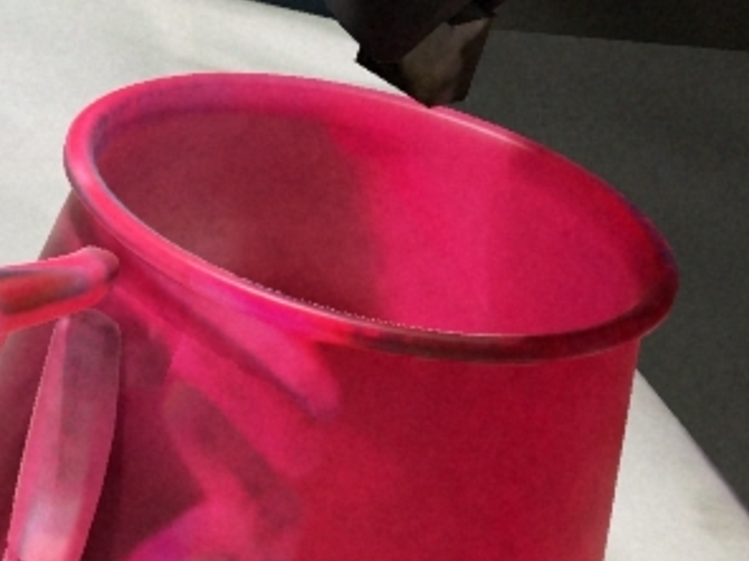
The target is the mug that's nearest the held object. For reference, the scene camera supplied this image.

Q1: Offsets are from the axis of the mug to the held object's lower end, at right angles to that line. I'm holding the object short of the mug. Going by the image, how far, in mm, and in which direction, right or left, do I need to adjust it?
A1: 1 mm, left
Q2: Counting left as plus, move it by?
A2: 1 mm
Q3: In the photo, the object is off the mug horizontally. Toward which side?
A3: The right side
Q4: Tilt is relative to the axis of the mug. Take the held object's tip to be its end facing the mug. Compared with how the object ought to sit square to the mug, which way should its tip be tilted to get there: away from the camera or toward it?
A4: Toward it
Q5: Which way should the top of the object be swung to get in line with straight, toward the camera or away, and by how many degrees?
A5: Away from the camera, 3°
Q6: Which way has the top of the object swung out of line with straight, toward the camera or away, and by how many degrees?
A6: Toward the camera, 3°
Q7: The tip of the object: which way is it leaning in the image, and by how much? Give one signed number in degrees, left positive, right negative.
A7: 3°
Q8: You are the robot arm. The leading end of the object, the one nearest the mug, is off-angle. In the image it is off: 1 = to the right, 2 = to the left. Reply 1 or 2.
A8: 2
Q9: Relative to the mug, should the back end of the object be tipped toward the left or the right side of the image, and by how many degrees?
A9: Toward the left side, 3 degrees
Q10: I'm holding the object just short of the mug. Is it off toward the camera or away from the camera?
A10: It's off toward the camera.
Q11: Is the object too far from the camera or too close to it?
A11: Too close to the camera, by 7 mm.
